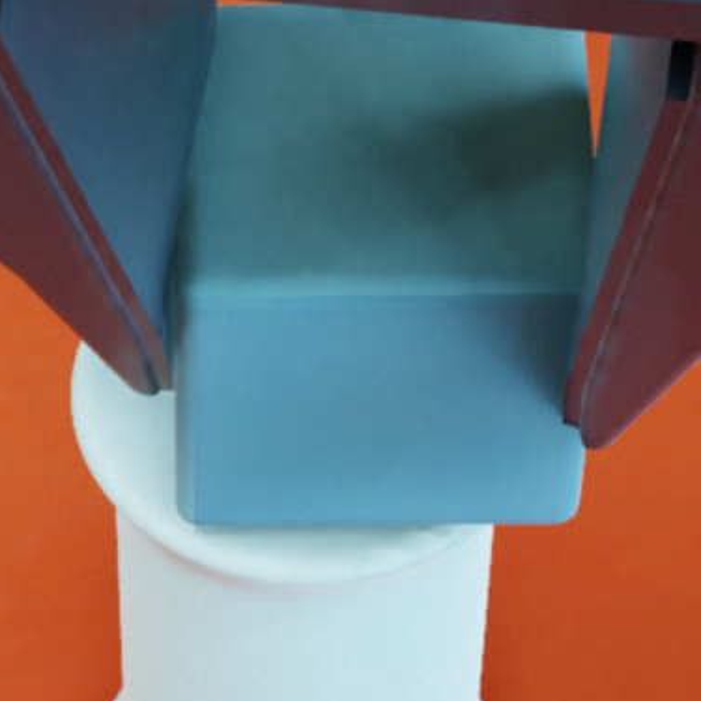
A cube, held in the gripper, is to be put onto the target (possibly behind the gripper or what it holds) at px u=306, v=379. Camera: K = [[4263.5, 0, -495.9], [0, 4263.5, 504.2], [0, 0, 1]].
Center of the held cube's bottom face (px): [369, 383]
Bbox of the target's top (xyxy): [70, 198, 545, 572]
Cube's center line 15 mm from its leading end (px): [378, 226]
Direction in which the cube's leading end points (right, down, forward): [0.13, 0.60, 0.79]
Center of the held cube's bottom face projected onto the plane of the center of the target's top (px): [369, 388]
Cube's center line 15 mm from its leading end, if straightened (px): [377, 230]
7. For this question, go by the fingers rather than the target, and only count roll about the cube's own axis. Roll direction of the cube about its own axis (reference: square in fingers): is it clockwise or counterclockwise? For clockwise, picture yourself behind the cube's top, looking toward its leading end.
Counterclockwise
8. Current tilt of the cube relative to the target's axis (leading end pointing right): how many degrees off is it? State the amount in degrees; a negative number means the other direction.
0
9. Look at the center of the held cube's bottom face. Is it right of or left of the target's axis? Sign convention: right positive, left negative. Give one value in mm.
+3.9
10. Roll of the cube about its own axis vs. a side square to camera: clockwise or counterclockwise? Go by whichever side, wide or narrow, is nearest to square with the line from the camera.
Counterclockwise
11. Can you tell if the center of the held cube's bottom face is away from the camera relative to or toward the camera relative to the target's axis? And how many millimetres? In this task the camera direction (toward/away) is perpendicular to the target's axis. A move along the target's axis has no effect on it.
0.5 mm toward
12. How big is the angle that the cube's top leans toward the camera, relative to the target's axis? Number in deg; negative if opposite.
-1
